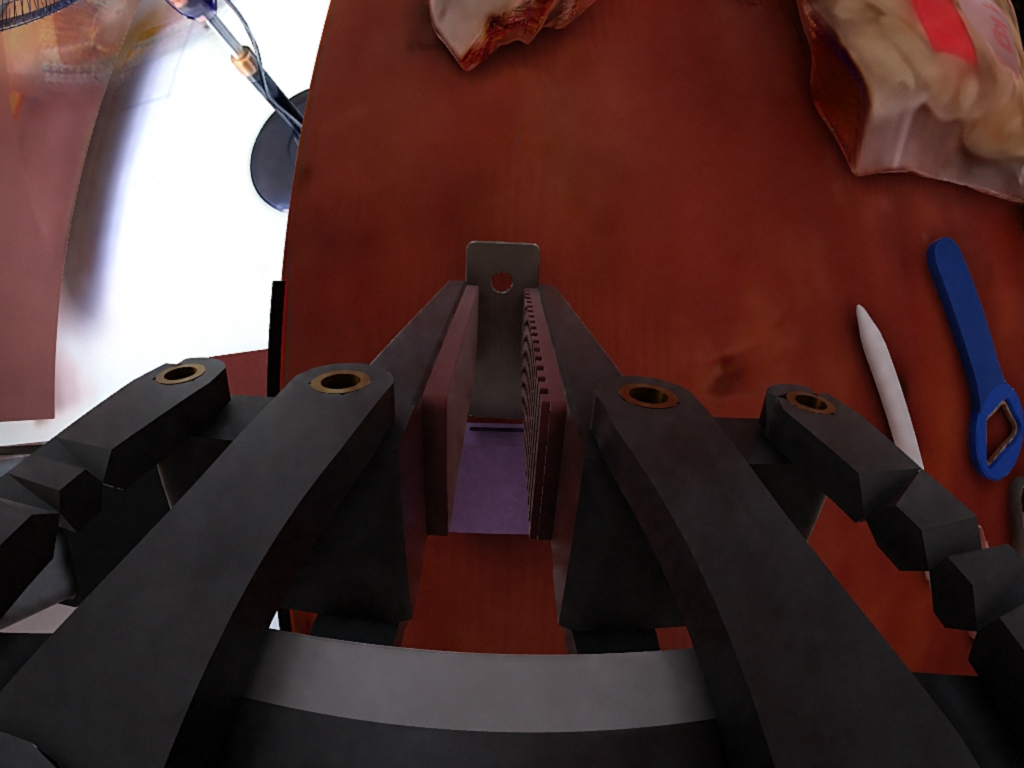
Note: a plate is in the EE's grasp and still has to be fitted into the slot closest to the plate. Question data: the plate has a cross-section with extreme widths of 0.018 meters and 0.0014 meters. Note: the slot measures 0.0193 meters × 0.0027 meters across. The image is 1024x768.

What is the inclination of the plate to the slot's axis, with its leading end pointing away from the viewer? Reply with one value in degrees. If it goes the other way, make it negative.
+6
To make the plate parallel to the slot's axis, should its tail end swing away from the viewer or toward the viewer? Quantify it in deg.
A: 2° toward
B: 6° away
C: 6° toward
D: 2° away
B
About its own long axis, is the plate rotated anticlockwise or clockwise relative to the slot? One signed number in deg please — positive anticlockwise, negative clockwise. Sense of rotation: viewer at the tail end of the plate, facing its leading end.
-1
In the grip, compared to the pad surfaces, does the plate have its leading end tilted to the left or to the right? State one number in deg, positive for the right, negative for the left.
0
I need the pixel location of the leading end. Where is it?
(496, 417)
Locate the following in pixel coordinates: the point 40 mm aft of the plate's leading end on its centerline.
(502, 274)
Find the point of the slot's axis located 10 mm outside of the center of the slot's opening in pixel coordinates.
(504, 396)
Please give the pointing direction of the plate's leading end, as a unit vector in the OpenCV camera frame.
[-0.05, 0.91, 0.42]
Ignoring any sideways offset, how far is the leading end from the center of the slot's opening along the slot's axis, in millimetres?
4 mm
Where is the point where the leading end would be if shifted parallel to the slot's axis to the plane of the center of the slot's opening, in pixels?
(496, 429)
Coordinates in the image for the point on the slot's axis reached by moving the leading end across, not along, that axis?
(504, 417)
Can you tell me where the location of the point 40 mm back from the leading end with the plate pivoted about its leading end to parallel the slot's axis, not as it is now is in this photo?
(499, 271)
